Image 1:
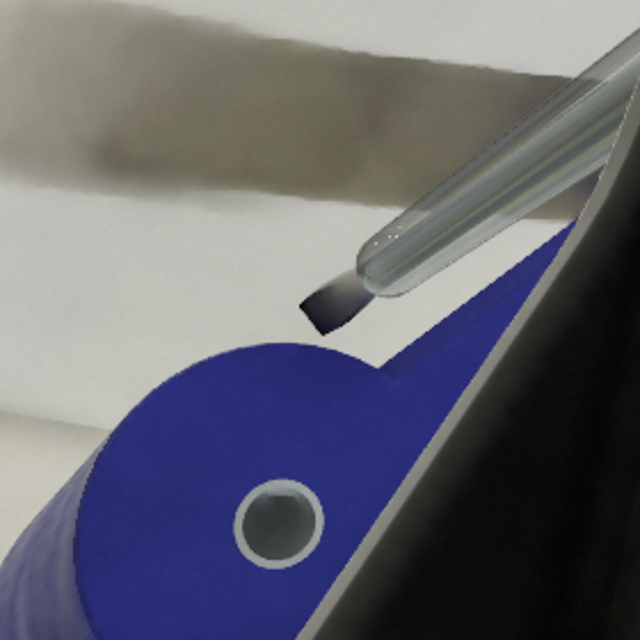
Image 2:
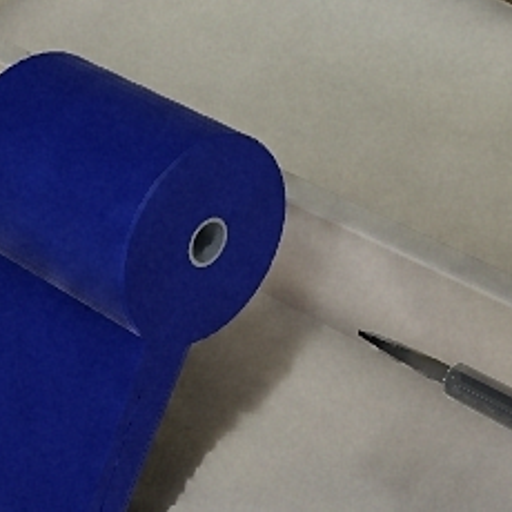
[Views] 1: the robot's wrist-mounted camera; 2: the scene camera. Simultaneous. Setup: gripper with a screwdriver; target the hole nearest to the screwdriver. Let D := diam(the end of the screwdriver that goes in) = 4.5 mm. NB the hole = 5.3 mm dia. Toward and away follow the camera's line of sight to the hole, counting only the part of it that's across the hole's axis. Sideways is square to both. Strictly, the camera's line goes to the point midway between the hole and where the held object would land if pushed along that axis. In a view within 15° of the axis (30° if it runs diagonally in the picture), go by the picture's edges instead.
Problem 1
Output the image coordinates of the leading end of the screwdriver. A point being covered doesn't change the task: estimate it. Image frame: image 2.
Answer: (365, 333)
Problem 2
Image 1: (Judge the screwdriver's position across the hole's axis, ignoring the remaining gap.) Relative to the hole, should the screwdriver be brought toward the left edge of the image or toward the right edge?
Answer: It should be brought toward the right edge.
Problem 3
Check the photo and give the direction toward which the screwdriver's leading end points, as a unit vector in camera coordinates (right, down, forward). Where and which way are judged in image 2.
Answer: [-0.70, -0.24, 0.68]
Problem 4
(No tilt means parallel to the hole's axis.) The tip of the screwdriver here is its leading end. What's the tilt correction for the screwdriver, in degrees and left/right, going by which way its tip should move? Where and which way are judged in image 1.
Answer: 2° right
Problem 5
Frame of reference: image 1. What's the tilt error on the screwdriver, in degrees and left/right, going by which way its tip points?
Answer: 2° left
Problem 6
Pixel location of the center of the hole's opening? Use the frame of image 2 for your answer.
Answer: (208, 242)
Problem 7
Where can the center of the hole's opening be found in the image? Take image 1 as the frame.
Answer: (279, 523)
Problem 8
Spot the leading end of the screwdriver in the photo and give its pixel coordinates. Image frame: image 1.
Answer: (313, 319)
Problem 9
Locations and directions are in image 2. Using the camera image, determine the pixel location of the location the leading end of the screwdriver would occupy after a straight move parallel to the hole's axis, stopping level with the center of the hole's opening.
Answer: (248, 271)
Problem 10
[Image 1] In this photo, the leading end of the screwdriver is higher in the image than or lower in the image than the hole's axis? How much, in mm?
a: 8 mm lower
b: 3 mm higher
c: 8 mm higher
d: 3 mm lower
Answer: c
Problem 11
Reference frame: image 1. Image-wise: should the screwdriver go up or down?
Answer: Down
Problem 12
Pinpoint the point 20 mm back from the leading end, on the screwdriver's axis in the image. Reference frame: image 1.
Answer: (418, 243)
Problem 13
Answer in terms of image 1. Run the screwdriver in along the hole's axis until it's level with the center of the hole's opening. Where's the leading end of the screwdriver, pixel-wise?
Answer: (232, 399)
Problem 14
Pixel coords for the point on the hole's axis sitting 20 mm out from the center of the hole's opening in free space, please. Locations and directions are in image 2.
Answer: (326, 305)
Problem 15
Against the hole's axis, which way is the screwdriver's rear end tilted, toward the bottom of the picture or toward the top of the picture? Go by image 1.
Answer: Down
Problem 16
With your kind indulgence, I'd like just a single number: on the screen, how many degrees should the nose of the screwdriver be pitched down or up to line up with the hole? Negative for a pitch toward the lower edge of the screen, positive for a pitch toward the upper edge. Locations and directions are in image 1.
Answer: -4°
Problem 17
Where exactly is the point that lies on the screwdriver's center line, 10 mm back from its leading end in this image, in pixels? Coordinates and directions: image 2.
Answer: (426, 364)
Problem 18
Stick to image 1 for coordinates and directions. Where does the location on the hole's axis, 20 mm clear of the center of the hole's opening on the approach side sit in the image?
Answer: (366, 453)
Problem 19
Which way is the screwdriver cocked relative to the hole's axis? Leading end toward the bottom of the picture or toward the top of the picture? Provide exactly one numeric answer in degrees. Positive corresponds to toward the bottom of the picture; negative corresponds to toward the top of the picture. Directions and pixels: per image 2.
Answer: 0
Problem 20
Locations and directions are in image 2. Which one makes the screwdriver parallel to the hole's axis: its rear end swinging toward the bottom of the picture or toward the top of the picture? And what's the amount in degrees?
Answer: 0 deg
